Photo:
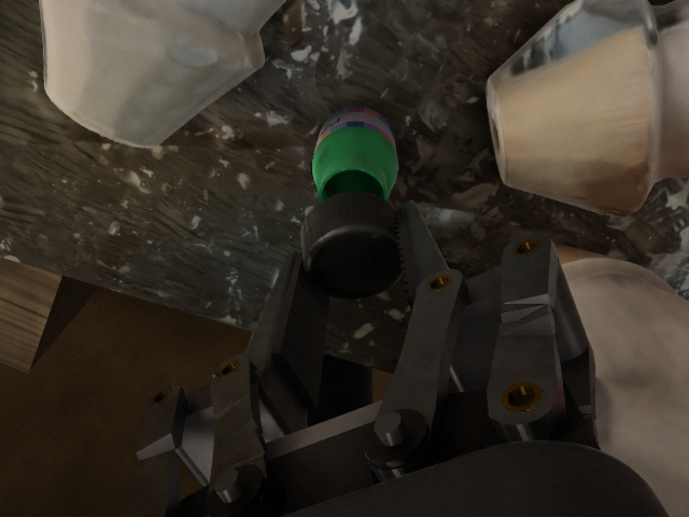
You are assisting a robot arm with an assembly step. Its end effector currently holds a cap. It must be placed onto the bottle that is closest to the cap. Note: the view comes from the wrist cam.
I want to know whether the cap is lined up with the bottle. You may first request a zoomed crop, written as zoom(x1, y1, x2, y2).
zoom(250, 130, 430, 310)
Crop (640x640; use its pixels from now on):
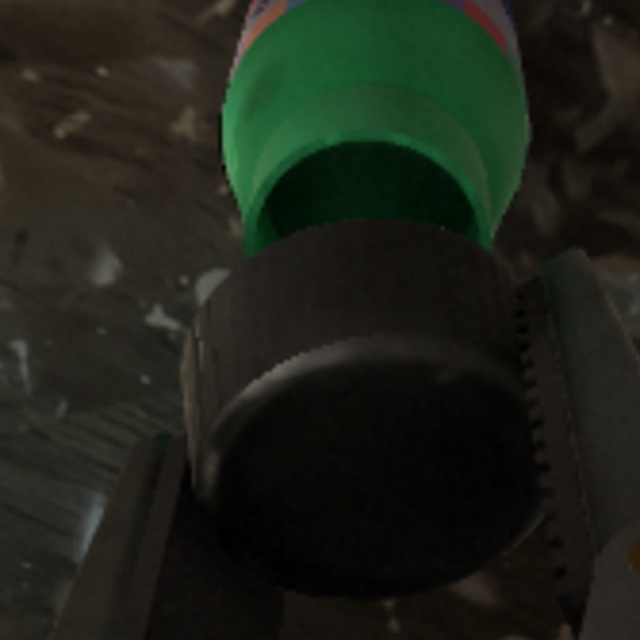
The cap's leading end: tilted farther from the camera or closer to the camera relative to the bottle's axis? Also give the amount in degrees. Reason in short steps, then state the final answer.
Leading end at (360, 360)
10 mm back along its center line: (373, 429)
If it were straight, that would be at (358, 405)
The difference has a component of 25.3 px farther from the camera
At about 9.39 px/mm, that's 25.3 / 9.39 = 2.7 mm
Its rear end leans asin(2.7 / 10) = 16° that way, so its leading end points closer to the camera
=> Closer, 16°
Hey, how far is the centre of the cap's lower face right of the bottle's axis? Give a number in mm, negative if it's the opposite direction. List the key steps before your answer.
Leading end at (360, 360), bottle at (367, 249)
Gap along the axis ≈ 29.7 mm
Pushed straight on, it lands at (368, 248)
Its miss has a component of 0.7 px right
Scale that way ≈ 8.88 px/mm
Offset = 0.7 / 8.88 = 0.1 mm
=> 0.1
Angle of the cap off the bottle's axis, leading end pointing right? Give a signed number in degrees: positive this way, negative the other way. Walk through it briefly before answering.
Leading end at (360, 360)
10 mm back along its center line: (373, 429)
If it were straight, that would be at (358, 405)
The difference has a component of 17.0 px right
At about 10.52 px/mm, that's 17.0 / 10.52 = 1.6 mm
Its rear end leans asin(1.6 / 10) = 9° that way, so its leading end points left
=> -9
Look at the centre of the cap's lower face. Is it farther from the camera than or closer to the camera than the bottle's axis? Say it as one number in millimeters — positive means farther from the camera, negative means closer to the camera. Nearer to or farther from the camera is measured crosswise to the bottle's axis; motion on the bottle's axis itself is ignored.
-0.1
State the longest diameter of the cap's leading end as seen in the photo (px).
359 px
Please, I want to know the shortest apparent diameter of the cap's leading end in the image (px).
268 px
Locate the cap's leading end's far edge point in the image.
(345, 487)
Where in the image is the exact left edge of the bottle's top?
(241, 241)
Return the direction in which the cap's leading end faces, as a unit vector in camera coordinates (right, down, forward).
[-0.11, -0.69, 0.71]
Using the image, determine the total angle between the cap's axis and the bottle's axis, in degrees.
18°
